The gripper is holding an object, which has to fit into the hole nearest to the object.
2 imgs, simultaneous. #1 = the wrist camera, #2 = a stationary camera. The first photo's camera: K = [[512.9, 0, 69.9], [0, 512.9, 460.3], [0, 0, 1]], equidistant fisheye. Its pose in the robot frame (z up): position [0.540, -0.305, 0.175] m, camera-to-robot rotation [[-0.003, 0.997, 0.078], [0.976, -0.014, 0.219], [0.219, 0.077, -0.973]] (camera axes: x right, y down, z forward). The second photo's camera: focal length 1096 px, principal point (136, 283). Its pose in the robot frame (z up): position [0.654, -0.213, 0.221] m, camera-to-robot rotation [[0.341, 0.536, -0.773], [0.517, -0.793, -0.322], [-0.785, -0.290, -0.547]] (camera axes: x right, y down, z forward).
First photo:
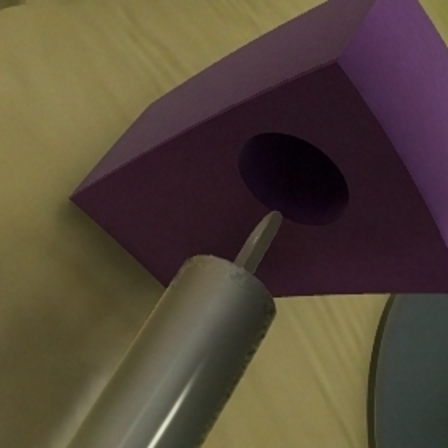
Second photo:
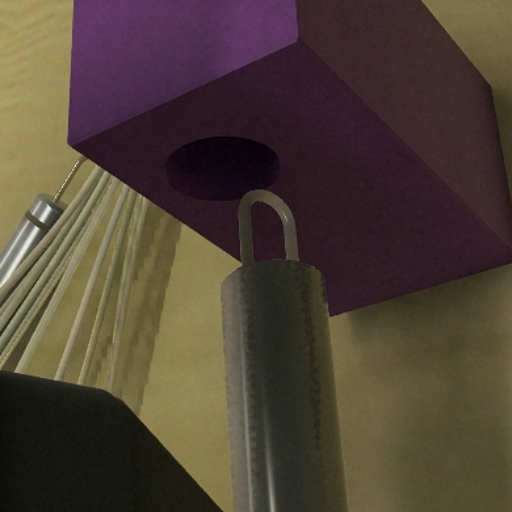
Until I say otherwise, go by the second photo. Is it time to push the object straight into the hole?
No. Shift the object 7.4 mm to the left and 3.5 mm toward the viewer. Then slide it straight in.
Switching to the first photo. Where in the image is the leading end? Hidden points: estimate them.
(273, 215)
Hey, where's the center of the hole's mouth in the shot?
(292, 181)
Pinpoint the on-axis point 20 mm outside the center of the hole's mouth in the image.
(244, 260)
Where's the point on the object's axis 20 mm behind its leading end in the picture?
(226, 296)
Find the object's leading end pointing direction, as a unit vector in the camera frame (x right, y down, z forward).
[0.53, -0.84, 0.05]
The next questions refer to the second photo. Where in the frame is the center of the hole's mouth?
(221, 170)
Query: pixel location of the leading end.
(265, 191)
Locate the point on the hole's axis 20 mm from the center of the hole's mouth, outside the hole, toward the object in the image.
(225, 270)
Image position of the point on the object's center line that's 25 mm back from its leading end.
(274, 317)
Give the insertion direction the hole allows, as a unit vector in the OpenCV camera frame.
[0.01, -0.89, 0.46]
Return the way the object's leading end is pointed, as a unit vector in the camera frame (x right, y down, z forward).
[-0.01, -0.88, 0.47]
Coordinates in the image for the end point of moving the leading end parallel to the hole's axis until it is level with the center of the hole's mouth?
(264, 178)
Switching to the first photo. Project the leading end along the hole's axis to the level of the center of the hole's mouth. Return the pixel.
(278, 206)
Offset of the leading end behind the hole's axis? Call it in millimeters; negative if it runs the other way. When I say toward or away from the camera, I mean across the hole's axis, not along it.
8.2
